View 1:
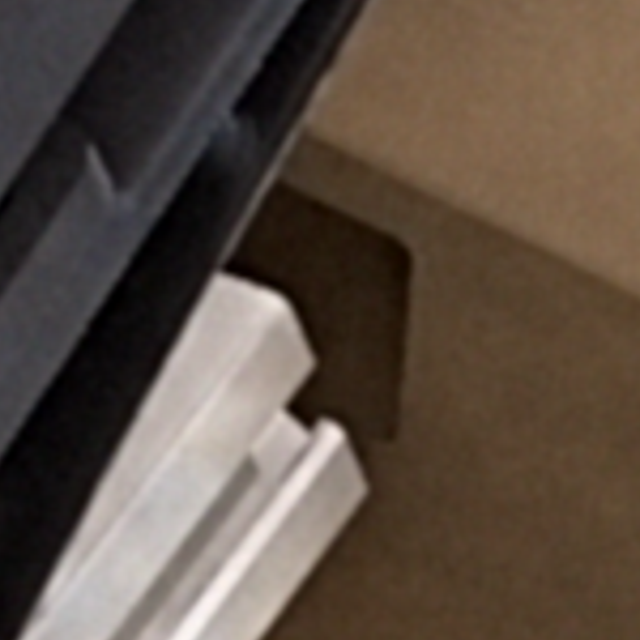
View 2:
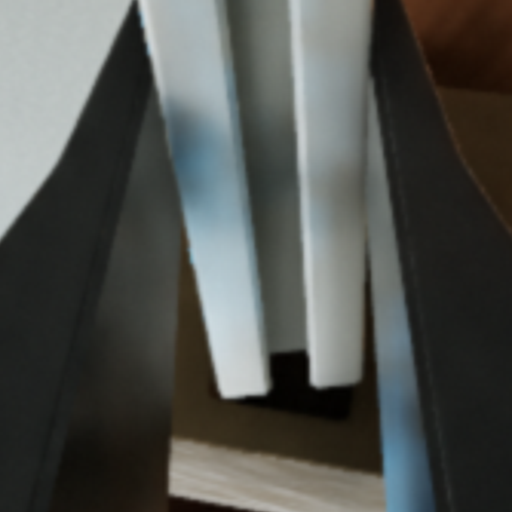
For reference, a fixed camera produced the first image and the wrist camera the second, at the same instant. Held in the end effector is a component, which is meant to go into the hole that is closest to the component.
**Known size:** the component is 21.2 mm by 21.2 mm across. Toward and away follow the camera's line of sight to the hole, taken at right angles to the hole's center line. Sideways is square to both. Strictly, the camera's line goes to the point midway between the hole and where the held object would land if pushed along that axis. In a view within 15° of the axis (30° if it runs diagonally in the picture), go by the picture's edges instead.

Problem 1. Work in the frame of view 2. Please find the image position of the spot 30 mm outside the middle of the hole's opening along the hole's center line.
(266, 264)
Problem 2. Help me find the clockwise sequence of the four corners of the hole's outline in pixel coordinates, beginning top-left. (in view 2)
(236, 258), (369, 278), (348, 422), (205, 397)
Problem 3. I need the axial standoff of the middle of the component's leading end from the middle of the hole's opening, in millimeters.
8 mm
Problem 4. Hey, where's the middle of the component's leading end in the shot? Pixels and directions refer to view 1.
(200, 352)
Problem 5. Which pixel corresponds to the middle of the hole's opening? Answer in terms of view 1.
(260, 277)
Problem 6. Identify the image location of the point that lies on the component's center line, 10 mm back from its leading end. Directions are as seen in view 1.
(116, 463)
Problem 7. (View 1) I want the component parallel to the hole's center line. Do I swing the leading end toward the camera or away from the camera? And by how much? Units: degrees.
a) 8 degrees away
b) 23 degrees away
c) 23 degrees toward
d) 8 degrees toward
a
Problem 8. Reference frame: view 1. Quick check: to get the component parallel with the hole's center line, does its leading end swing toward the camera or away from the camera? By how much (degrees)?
away, 8 degrees
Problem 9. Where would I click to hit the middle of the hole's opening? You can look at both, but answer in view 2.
(289, 336)
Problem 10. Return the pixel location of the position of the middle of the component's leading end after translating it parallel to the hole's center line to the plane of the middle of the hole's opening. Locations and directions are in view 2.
(290, 337)
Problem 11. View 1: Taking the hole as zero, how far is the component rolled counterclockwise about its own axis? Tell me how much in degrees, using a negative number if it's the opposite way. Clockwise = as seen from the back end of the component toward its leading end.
+17
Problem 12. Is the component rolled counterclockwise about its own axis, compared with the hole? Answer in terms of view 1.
yes
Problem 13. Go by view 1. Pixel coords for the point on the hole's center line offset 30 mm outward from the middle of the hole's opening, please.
(24, 589)
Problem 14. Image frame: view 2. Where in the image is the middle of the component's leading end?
(285, 321)
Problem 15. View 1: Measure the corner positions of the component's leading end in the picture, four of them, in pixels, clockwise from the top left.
(28, 204), (286, 298), (371, 498), (118, 404)
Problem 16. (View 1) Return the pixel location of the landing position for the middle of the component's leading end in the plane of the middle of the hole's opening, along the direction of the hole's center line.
(258, 275)
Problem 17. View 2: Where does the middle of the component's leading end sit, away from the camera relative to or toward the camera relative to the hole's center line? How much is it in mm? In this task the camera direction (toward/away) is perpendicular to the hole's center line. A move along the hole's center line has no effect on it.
0 mm
